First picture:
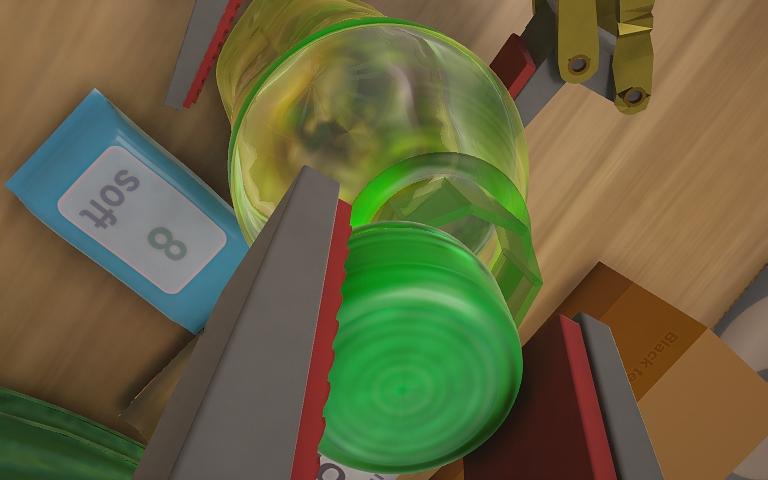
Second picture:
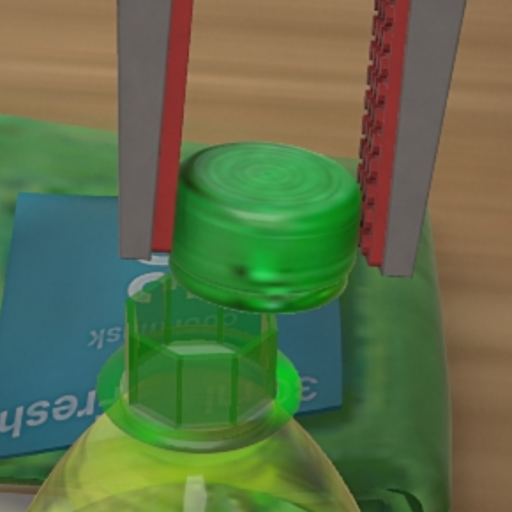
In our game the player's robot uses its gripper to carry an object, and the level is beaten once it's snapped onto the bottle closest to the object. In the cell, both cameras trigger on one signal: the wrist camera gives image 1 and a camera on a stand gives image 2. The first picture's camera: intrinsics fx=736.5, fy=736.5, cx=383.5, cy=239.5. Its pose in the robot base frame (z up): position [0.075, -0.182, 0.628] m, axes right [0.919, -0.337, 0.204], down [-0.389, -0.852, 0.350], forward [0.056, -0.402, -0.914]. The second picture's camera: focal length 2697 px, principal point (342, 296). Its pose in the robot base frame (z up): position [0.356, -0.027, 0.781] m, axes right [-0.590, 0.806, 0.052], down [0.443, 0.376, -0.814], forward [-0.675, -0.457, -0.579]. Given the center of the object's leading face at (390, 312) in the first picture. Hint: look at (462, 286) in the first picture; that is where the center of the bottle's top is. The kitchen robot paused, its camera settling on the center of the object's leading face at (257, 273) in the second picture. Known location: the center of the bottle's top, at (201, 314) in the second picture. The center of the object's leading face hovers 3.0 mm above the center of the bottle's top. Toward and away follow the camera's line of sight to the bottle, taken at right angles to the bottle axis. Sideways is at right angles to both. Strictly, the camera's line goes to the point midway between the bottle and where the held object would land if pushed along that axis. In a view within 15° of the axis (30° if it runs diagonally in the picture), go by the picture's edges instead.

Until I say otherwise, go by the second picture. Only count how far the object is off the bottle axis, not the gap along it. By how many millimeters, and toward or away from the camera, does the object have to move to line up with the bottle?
7.4 mm toward the camera.
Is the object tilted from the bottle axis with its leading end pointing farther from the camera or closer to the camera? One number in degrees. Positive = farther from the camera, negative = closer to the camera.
-9
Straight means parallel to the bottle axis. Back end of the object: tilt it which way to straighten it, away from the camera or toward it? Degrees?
Toward the camera, 9°
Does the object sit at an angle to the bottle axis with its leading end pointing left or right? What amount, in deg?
3 deg left
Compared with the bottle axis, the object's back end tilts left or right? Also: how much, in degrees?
3 deg right
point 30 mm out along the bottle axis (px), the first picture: (548, 401)
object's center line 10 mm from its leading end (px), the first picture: (397, 354)
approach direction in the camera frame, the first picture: [-0.20, -0.35, 0.91]
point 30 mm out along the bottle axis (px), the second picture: (205, 150)
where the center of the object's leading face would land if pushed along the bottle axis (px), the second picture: (257, 289)
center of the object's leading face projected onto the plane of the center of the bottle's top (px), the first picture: (386, 303)
